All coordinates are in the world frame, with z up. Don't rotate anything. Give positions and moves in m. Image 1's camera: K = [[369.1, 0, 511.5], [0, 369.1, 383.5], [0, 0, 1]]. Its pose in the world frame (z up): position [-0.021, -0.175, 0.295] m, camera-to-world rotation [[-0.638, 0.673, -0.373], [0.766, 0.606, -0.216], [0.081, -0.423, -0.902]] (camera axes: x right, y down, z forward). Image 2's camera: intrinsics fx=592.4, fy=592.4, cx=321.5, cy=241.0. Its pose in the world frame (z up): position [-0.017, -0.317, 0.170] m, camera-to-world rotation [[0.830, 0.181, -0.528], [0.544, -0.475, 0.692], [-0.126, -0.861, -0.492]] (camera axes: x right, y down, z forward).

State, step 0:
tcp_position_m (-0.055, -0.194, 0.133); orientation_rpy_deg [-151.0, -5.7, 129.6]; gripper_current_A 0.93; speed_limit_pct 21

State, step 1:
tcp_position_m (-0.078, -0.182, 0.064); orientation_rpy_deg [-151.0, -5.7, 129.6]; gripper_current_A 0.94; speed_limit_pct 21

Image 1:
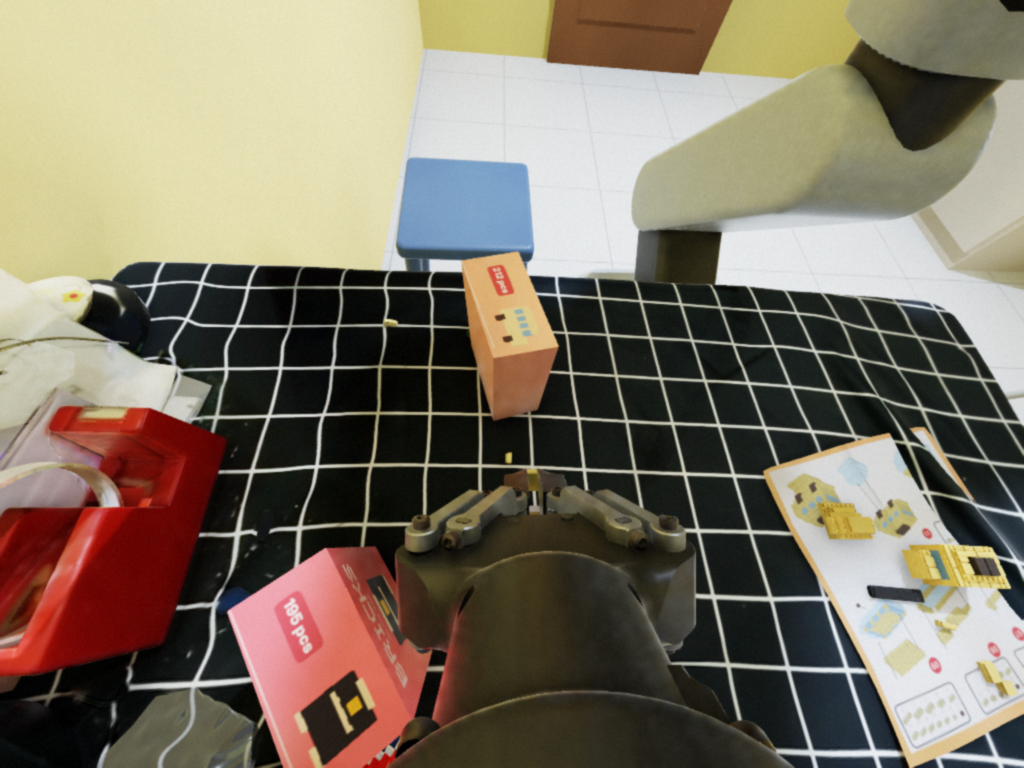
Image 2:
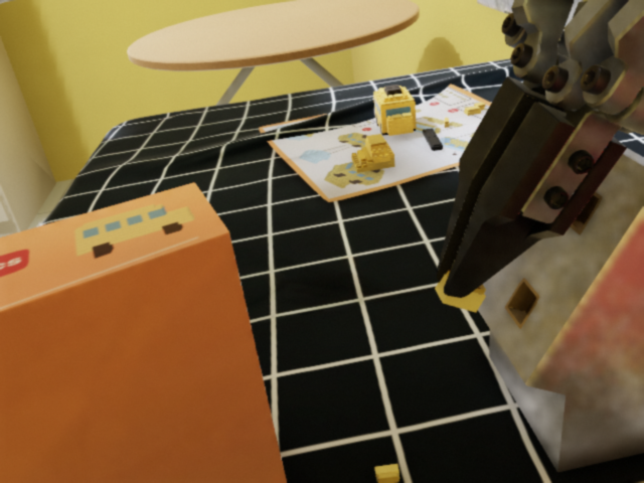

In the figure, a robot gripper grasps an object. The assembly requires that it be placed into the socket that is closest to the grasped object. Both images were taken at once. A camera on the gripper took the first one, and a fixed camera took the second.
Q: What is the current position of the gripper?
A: (-0.078, -0.182, 0.064)
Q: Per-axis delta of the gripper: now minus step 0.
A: (-0.023, 0.012, -0.069)
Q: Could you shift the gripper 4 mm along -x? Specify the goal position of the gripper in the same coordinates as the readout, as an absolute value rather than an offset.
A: (-0.082, -0.182, 0.064)
